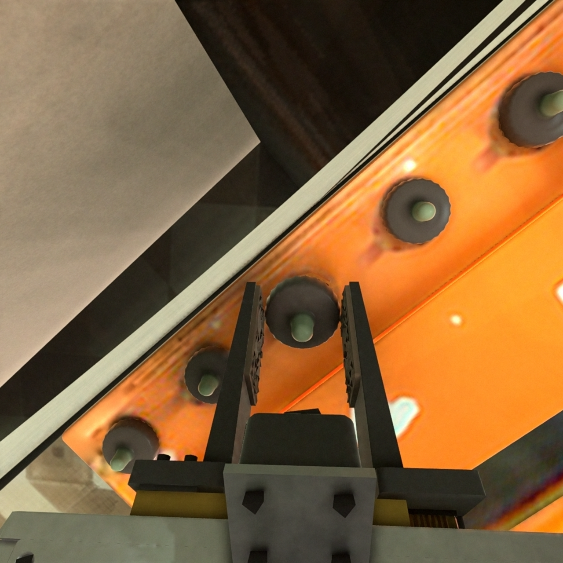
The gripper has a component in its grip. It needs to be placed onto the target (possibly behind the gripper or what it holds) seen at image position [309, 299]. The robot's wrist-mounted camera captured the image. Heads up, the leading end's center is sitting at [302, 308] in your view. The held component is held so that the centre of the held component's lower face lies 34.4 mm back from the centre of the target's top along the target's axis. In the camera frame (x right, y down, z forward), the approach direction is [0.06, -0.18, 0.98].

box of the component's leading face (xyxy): [265, 274, 339, 339]
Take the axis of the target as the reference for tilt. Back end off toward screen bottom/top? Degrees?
Toward screen bottom, 13°
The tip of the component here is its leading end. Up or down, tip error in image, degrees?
Up 13°
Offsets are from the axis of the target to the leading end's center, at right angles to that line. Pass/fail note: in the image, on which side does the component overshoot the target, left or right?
Left
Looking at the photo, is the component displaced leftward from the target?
Yes
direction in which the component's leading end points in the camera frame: [0.06, -0.40, 0.91]
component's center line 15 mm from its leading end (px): [302, 324]
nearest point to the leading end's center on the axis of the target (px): [310, 315]
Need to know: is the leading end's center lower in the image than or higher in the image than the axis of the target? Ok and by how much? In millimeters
3 mm higher
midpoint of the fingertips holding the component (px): [302, 303]
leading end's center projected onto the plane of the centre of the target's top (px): [302, 293]
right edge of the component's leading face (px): [339, 309]
